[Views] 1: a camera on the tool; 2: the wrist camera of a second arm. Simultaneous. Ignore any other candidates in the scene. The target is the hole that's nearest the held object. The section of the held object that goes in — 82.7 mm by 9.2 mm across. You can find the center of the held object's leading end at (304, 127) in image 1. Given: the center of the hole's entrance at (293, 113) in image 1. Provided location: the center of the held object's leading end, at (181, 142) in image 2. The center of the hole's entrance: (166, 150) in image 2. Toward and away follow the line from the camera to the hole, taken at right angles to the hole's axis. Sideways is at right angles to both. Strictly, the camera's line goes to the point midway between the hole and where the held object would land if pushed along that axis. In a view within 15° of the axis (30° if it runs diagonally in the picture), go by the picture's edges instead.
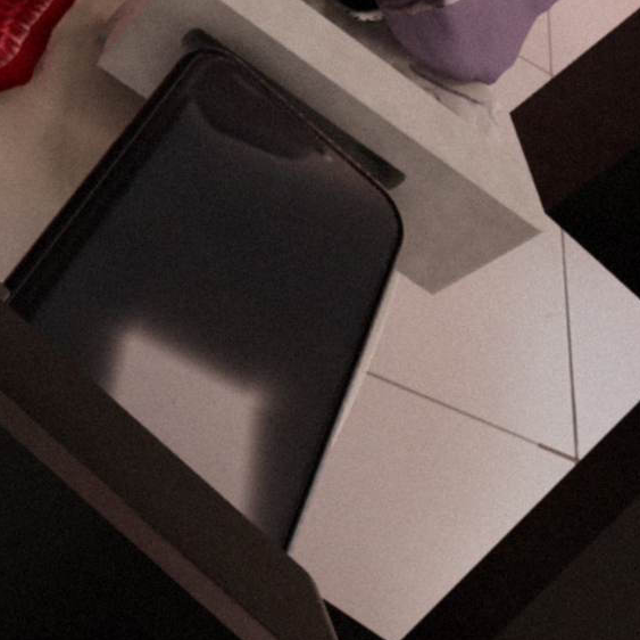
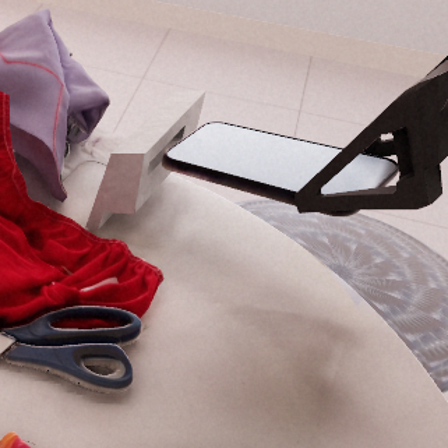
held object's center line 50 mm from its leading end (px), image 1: (242, 238)
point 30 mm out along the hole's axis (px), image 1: (283, 177)
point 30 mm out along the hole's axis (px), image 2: (201, 150)
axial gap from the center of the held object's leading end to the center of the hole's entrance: 0.0115 m
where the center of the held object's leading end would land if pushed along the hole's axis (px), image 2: (168, 142)
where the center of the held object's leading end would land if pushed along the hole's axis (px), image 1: (307, 104)

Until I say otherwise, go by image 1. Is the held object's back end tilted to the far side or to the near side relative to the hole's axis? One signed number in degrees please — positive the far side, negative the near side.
0

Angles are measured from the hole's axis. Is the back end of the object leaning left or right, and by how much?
Left, 13°

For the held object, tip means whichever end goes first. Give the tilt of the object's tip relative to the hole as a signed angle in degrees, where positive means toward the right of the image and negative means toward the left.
+13°

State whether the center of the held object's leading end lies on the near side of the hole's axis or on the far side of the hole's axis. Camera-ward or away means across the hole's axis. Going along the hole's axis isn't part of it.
near side

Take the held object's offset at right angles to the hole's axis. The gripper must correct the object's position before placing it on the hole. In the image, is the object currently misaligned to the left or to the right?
To the right

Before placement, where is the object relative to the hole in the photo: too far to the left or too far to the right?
It's too far to the right.

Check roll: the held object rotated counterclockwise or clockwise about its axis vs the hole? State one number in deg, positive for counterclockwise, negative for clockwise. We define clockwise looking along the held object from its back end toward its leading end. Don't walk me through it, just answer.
0

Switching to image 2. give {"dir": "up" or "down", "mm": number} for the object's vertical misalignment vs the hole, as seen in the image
{"dir": "up", "mm": 5.5}

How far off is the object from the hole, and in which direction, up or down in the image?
5.5 mm up
